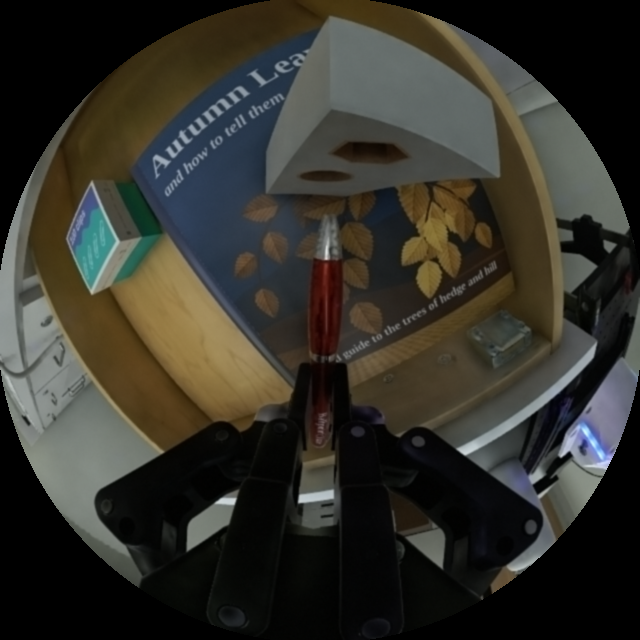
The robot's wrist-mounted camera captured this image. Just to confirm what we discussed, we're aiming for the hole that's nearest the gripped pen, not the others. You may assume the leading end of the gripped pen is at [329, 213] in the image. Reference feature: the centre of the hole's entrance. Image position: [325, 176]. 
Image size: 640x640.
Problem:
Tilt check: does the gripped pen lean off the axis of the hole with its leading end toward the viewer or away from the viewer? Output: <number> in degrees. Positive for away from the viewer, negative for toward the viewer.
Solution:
-5

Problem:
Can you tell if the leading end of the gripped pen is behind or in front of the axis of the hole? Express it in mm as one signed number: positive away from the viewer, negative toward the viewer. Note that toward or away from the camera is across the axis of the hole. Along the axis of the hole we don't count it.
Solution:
-0.3

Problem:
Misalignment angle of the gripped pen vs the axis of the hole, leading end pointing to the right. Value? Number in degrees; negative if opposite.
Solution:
2
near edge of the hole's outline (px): [325, 170]
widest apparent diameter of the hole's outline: 51 px
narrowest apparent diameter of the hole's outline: 11 px
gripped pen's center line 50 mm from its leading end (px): [323, 341]
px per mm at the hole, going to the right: 3.1
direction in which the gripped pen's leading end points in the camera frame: [0.03, -0.88, -0.48]
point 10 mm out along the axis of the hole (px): [325, 205]
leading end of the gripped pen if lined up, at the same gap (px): [325, 213]
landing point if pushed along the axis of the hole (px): [330, 176]
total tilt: 5°
